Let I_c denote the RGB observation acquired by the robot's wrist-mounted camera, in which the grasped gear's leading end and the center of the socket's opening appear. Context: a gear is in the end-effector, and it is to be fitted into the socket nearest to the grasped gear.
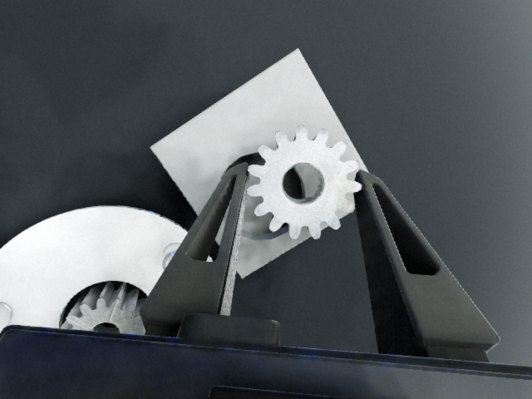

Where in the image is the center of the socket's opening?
[261, 197]
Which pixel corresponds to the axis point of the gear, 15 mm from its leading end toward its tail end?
[301, 183]
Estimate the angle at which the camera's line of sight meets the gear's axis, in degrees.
3 deg
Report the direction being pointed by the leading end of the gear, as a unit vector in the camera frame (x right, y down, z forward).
[0.06, -0.07, 1.00]
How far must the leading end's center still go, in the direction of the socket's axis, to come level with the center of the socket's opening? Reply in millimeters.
Can't tell exactly from nearly end-on: probably 11 to 27 mm. A look from the side would settle it.
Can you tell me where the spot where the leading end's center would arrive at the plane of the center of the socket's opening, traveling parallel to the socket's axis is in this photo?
[294, 178]
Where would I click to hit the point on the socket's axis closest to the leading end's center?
[261, 203]
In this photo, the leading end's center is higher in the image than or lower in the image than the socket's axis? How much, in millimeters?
higher, 9 mm
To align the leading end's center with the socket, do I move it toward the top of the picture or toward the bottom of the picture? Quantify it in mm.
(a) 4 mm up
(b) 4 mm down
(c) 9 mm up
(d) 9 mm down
d
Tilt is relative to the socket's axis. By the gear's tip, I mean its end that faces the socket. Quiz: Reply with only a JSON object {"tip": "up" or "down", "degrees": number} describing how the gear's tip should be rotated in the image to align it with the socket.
{"tip": "up", "degrees": 6}
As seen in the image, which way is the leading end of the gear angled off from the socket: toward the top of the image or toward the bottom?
bottom
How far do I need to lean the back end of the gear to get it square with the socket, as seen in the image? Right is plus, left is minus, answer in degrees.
5°
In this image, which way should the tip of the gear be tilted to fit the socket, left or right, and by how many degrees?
Left, 5 degrees
